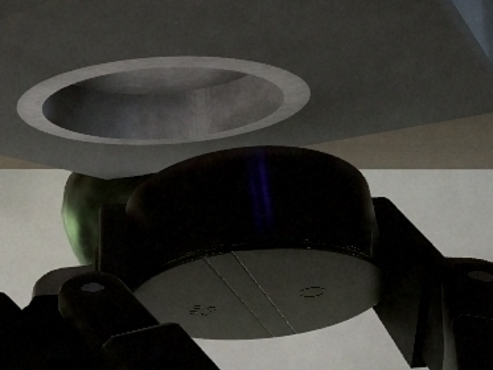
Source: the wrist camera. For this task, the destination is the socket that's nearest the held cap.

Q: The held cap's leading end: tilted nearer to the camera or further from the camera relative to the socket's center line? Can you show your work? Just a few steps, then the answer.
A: If it were straight, the held cap would be seen about 82° from end-on
It's seen about 63° from end-on
Its tail end leans 82 - 63 = 19° nearer to the camera, so its leading end points further from the camera
=> further
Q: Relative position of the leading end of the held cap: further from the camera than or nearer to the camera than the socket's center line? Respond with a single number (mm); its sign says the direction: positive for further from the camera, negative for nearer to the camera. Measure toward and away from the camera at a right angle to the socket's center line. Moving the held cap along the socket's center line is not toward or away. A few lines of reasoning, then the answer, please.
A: Leading end at [244, 209], socket at [162, 109]
Gap along the axis ≈ 25.8 mm
Pushed straight in, it lands at [237, 103]
Its miss has a component of 0.7 px nearer to the camera
Scale that way ≈ 1.21 px/mm
Offset = 0.7 / 1.21 = 0.6 mm
=> -0.6
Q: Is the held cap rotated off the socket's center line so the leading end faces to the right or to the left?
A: left
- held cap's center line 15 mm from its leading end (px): [252, 270]
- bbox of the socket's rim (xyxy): [42, 67, 283, 139]
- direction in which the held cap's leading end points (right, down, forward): [-0.02, -0.86, 0.52]
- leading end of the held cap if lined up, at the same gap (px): [167, 214]
